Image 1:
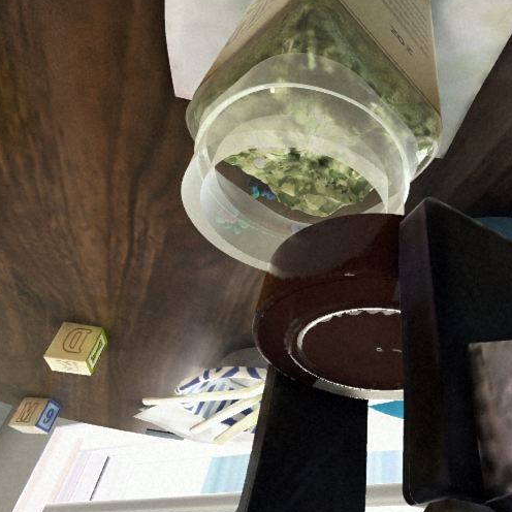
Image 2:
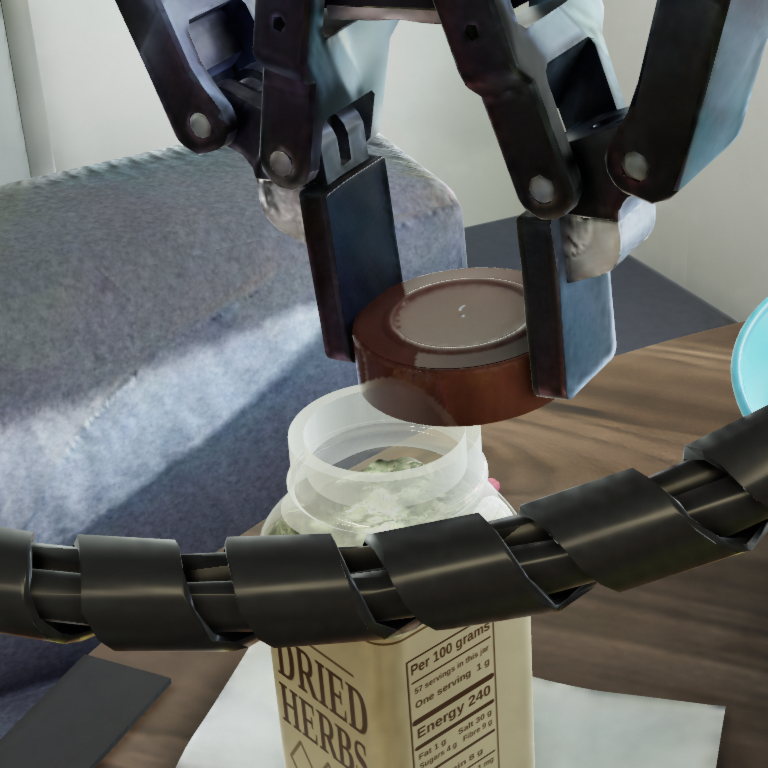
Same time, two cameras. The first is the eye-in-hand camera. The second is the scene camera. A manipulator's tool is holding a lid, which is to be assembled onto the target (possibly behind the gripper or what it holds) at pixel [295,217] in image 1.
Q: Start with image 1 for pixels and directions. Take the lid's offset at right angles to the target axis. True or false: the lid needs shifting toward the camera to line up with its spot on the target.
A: True
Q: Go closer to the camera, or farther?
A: Closer.
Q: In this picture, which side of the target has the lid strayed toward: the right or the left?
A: It has strayed toward the right.
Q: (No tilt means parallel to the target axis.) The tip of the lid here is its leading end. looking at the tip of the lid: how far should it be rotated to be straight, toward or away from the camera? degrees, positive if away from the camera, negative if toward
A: -3°
